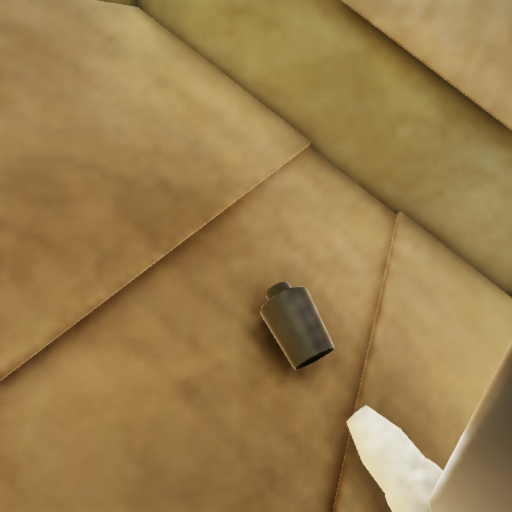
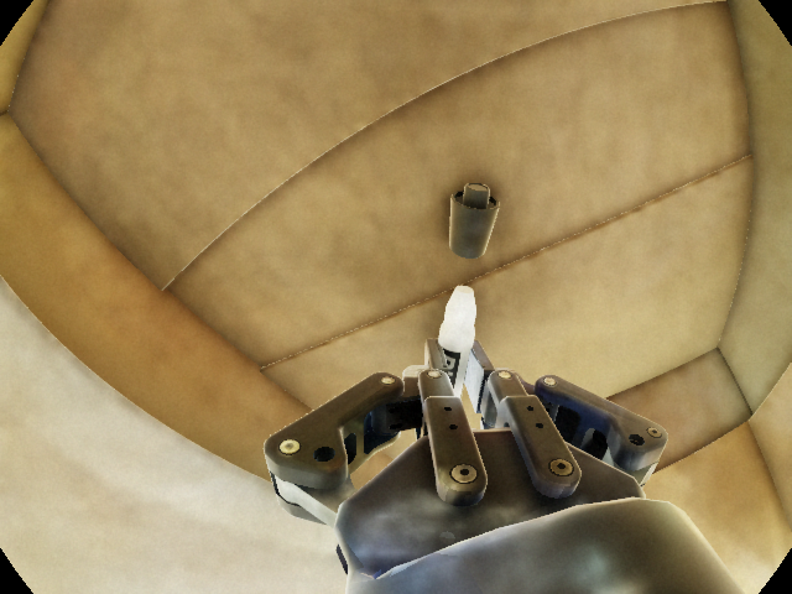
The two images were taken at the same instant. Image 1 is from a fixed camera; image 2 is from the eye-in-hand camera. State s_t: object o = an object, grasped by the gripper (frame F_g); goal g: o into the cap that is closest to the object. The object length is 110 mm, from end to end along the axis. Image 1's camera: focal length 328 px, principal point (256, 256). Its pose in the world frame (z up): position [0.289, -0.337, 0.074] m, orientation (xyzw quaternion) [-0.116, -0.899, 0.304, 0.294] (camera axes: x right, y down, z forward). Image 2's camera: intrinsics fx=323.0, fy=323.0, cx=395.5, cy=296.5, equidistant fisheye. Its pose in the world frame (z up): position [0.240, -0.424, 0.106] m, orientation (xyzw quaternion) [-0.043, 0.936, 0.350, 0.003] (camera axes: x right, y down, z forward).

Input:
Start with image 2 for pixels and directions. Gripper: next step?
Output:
Swing the object's tail end 3° left and 15° to the far side, pivoting on its leading end. Move the object 2.3 mm left and 2.5 mm to the far side. Then push it straight in.
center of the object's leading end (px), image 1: (356, 414)
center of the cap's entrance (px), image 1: (314, 358)
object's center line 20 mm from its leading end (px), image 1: (409, 481)
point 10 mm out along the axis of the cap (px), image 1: (330, 387)
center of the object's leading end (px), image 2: (464, 289)
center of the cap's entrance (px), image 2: (467, 248)
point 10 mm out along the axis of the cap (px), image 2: (463, 267)
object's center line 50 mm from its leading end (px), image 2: (449, 375)
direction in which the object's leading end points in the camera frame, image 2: [0.05, -0.90, -0.44]
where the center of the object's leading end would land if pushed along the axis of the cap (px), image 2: (471, 252)
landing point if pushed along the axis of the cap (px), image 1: (322, 353)
